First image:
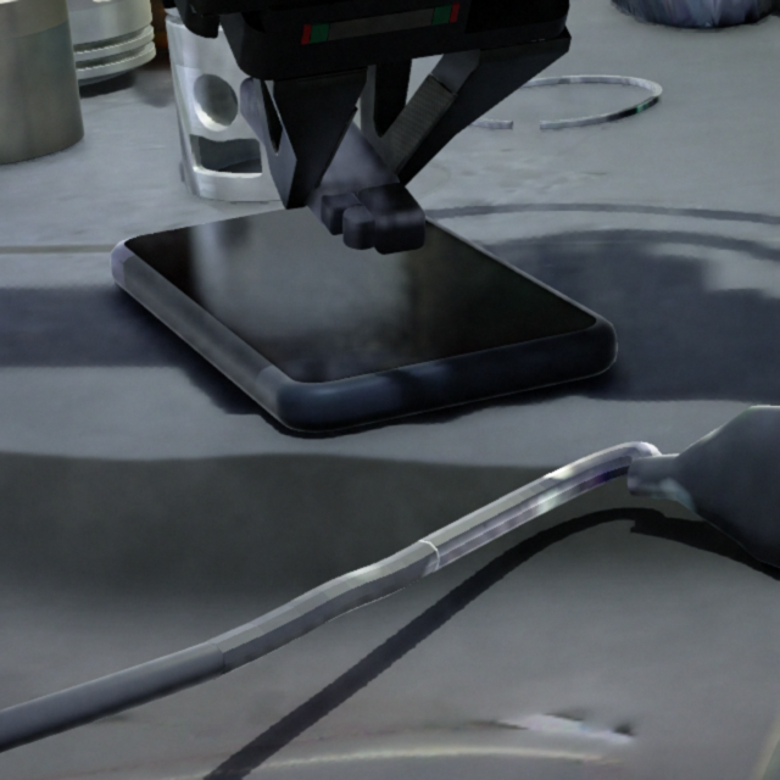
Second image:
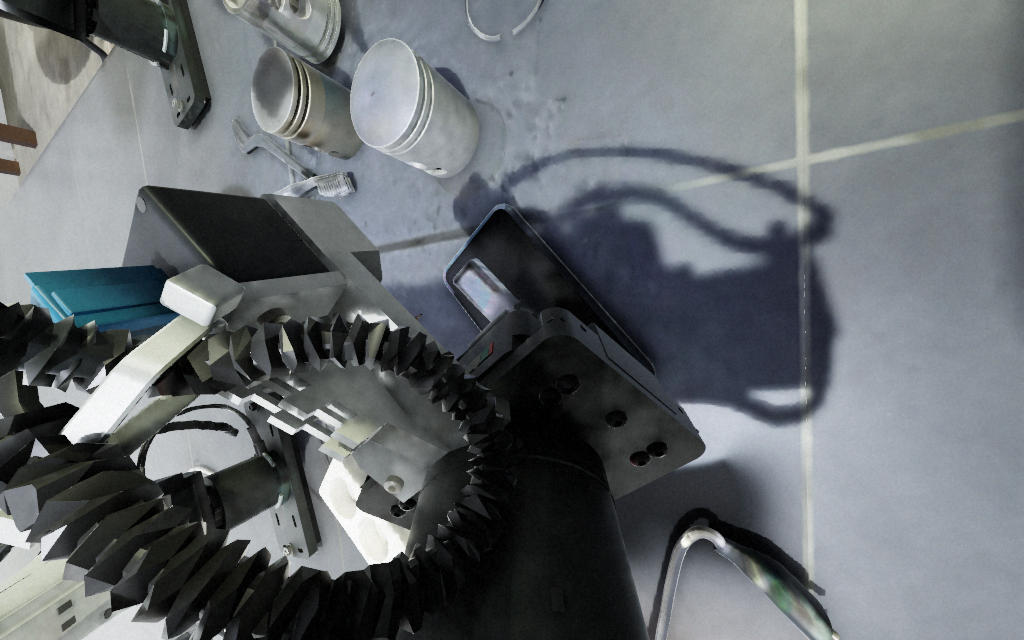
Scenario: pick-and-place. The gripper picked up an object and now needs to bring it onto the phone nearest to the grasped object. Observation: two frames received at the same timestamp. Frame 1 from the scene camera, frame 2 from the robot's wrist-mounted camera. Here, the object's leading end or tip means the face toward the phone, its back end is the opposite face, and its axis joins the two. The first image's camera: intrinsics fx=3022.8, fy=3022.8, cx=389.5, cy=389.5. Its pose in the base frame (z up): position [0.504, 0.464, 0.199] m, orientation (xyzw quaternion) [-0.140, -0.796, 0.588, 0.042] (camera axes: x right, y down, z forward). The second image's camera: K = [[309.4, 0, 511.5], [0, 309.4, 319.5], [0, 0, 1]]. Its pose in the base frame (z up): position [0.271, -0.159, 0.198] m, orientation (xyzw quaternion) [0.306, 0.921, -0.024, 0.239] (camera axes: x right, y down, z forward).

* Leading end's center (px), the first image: (328,181)
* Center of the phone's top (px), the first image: (343,278)
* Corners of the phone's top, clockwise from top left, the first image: (103,239), (383,187), (625,324), (292,393)
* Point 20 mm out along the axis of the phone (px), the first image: (334,195)
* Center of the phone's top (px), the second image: (532,319)
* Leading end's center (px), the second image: (512,314)
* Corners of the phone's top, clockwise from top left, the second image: (500,197), (660,379), (563,442), (438,275)
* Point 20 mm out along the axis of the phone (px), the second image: (518,322)
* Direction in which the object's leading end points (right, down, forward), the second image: [0.27, -0.29, 0.92]
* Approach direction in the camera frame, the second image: [0.46, -0.10, 0.88]
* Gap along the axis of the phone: 21.8 mm
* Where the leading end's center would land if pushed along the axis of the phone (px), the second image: (527,311)
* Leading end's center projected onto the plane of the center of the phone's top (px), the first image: (338,272)
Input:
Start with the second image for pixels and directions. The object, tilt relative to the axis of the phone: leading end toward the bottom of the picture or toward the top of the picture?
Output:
Up
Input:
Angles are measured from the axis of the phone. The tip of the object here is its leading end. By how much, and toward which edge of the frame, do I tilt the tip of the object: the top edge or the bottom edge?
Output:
13° toward the bottom edge
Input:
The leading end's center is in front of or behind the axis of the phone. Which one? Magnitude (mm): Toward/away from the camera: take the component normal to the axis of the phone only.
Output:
2.1 mm behind
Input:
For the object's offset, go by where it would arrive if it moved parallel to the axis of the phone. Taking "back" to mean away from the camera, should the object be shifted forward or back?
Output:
forward
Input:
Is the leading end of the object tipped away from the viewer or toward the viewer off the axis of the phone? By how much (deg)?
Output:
8° away
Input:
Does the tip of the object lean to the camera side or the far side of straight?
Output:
It leans to the far side, by 8°.
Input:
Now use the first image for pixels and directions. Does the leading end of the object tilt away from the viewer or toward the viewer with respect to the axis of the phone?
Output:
Away
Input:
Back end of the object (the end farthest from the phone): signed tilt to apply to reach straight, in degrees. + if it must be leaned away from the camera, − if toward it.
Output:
14°
